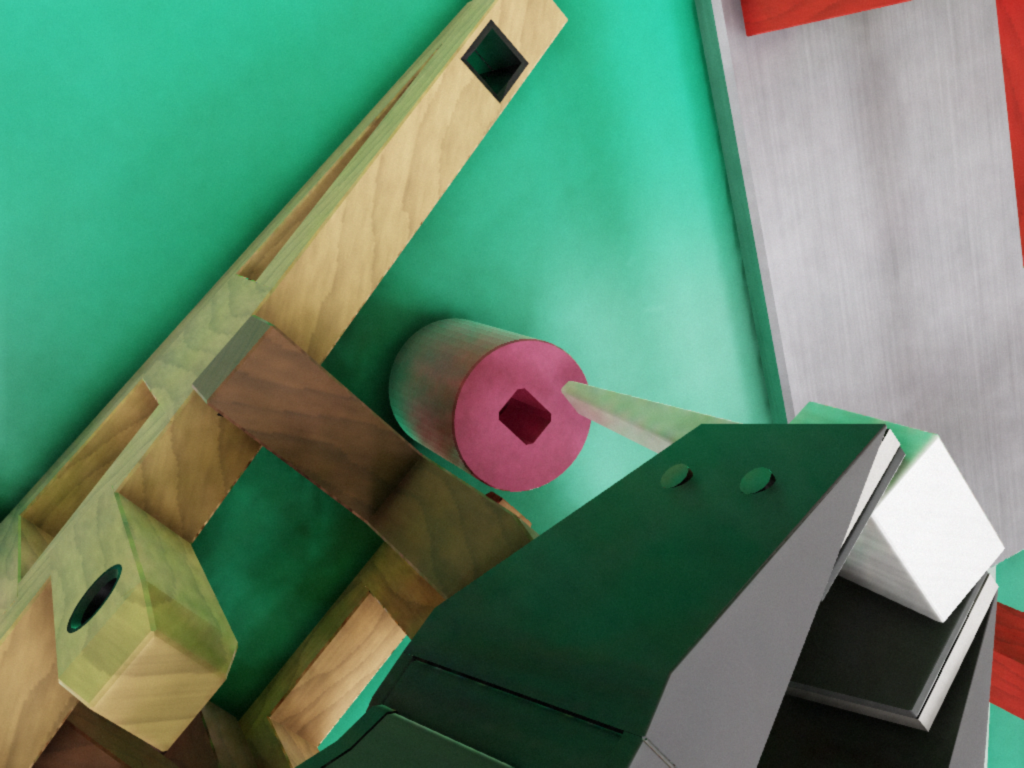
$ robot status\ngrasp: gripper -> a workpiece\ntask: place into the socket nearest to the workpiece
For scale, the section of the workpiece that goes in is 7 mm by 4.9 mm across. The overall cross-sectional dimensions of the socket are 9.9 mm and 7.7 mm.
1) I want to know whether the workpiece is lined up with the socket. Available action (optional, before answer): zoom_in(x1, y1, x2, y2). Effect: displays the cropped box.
zoom_in(430, 260, 660, 490)
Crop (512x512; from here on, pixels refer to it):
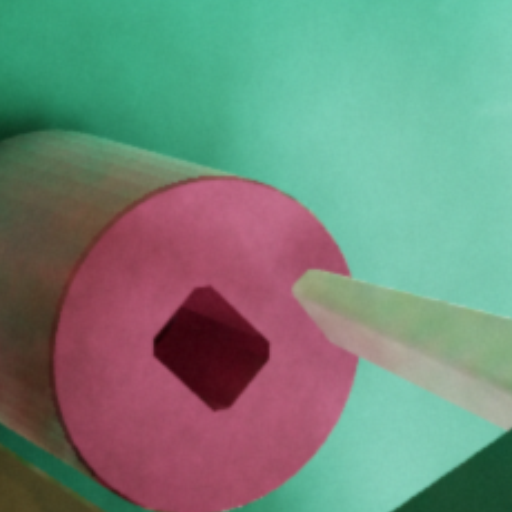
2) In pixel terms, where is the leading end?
(320, 304)
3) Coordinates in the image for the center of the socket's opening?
(212, 348)
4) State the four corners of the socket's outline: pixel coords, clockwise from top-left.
(202, 278), (277, 349), (221, 418), (145, 348)
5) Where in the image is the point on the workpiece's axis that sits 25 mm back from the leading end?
(482, 363)
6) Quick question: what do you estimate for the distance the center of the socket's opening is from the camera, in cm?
19.4 cm
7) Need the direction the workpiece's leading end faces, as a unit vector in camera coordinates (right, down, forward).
[-0.43, -0.16, 0.89]
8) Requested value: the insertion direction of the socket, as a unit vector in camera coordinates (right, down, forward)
[-0.43, -0.16, 0.89]
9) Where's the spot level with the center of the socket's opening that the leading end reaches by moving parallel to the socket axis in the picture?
(288, 293)
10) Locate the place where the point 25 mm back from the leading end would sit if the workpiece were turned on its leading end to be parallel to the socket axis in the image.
(482, 363)
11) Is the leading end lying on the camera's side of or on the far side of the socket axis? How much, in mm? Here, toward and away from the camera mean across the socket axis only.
far side, 5 mm
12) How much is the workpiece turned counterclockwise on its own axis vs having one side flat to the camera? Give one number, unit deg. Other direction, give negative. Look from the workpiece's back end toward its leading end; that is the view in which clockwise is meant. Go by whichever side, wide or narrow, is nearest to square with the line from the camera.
-28
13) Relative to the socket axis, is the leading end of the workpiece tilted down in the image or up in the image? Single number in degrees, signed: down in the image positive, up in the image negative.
0
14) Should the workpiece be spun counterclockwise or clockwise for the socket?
Counterclockwise
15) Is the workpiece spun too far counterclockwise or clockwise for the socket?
Clockwise
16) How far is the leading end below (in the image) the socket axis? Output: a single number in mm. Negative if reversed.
-7
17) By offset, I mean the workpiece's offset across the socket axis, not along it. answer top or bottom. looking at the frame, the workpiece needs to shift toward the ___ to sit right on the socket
bottom
